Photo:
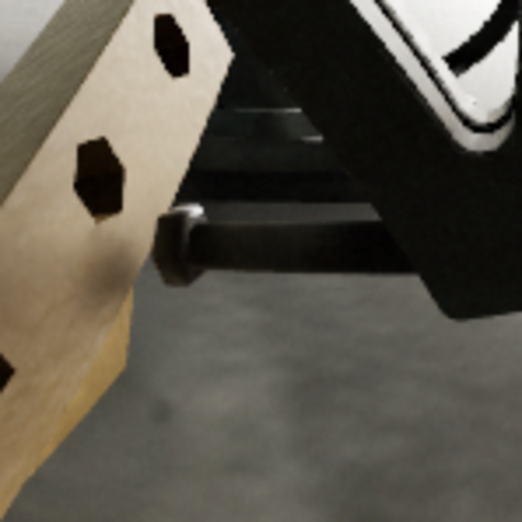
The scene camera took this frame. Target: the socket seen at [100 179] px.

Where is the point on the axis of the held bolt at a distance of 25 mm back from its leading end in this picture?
(376, 247)
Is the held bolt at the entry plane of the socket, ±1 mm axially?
No
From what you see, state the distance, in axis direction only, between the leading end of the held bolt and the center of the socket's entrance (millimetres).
4.4 mm
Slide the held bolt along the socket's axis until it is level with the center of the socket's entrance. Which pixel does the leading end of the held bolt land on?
(136, 248)
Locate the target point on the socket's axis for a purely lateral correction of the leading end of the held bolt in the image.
(132, 173)
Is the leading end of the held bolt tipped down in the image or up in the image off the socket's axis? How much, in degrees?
Up, 7 deg
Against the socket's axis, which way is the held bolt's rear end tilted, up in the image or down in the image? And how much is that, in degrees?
Down, 7 deg
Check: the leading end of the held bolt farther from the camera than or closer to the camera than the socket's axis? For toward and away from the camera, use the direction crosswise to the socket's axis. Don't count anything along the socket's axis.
Farther
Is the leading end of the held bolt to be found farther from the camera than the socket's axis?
Yes
